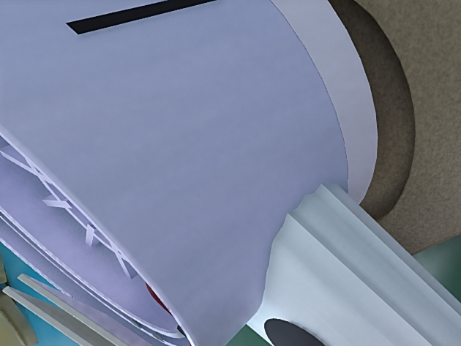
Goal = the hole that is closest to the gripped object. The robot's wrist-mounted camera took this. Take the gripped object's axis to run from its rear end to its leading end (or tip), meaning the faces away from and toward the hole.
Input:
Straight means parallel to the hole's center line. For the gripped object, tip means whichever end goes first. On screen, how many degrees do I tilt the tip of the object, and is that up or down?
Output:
12°, down
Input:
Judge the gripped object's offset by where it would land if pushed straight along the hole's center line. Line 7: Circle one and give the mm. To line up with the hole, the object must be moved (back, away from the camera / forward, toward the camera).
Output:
Back, away from the camera, 2 mm
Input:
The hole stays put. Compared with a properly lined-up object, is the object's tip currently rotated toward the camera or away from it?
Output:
The tip is rotated 12° toward the camera.
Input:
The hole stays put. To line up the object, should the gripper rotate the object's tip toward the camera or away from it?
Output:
Rotate the tip 12° away from the camera.
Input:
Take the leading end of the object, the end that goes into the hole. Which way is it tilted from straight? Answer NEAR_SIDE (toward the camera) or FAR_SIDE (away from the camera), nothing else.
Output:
NEAR_SIDE
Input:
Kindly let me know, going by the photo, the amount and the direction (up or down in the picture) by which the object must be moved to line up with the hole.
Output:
Down, 7 mm
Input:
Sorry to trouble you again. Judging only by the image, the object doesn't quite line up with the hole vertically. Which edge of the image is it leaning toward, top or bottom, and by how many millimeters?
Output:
Top, 7 mm
